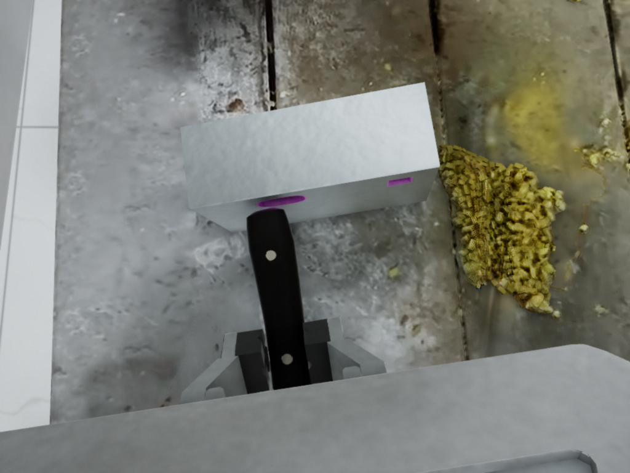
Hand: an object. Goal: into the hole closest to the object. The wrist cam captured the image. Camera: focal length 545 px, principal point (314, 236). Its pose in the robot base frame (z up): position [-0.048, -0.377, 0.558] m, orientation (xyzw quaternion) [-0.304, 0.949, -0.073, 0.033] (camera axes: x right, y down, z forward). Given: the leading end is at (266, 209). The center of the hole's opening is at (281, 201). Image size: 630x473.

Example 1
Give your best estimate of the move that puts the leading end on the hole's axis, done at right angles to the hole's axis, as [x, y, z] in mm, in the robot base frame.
[-4.6, -4.5, -0.1]
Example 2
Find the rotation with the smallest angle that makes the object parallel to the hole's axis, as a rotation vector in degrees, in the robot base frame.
[1, 1, 0]
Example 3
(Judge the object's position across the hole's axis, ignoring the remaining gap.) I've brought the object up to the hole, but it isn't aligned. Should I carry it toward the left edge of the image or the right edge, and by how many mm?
The right edge, 6 mm
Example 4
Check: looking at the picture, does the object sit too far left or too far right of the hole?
Too far left
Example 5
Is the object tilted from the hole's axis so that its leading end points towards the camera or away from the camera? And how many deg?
Towards, 1°
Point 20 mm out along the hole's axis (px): (288, 249)
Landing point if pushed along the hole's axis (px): (265, 203)
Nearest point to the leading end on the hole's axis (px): (282, 207)
